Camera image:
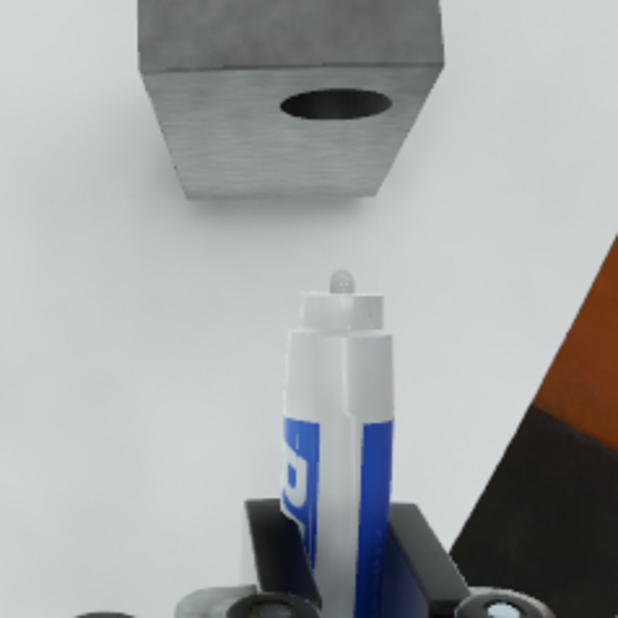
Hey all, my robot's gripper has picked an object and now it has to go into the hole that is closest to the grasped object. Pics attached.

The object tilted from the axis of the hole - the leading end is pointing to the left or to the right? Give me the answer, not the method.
Right

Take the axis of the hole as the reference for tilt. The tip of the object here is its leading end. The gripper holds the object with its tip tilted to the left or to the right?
The tip is tilted to the right.

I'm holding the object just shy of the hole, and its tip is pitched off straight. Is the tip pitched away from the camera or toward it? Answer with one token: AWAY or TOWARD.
TOWARD

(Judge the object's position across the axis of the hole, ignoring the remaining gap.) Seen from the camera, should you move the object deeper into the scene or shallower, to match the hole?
Deeper

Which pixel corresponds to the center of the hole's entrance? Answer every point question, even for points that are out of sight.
[336, 105]

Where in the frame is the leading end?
[342, 269]

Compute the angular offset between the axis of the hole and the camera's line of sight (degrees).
74°

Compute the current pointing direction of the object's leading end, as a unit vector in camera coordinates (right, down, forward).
[0.00, -0.98, -0.20]

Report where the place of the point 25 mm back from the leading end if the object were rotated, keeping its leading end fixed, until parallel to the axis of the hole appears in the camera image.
[347, 436]

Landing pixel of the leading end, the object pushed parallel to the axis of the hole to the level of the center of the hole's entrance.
[333, 84]
